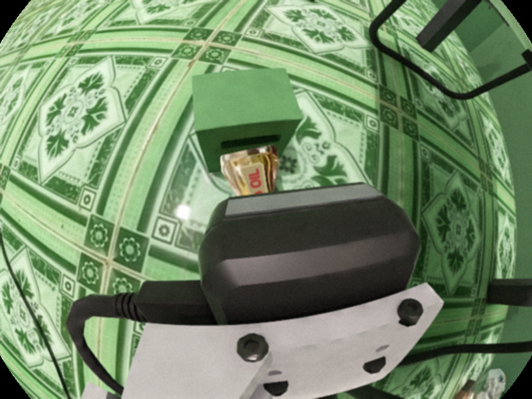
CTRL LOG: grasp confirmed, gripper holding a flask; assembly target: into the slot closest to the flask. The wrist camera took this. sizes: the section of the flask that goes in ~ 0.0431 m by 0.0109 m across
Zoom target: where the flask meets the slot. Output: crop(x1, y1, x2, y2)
crop(210, 110, 330, 230)
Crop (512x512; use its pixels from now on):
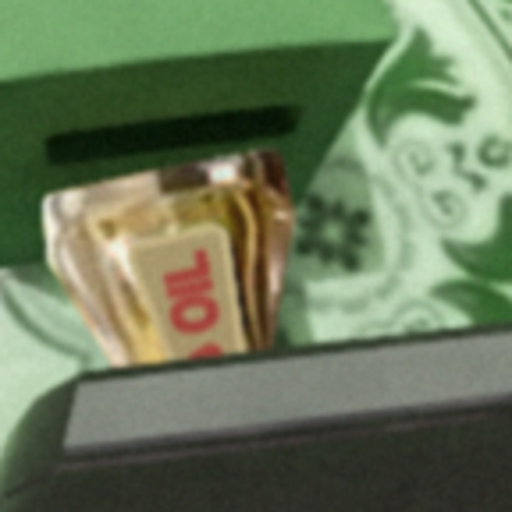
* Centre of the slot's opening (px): (175, 133)
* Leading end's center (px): (161, 175)
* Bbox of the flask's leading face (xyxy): [39, 142, 279, 209]
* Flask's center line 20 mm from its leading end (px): (183, 283)
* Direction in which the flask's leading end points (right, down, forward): [-0.21, -0.97, 0.09]
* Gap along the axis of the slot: 4.8 mm
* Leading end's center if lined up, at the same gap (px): (180, 158)
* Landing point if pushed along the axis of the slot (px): (156, 151)
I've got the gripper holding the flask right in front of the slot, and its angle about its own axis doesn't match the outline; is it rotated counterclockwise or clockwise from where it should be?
It's rotated 10° counterclockwise from where it should be.
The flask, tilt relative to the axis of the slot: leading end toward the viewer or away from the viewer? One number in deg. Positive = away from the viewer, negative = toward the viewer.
-4
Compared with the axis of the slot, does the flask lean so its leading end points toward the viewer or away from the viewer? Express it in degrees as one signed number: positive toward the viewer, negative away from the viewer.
+4
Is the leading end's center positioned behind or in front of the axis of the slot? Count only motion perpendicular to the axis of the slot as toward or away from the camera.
Behind
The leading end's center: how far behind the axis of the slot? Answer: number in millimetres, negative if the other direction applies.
+5.8
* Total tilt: 4°
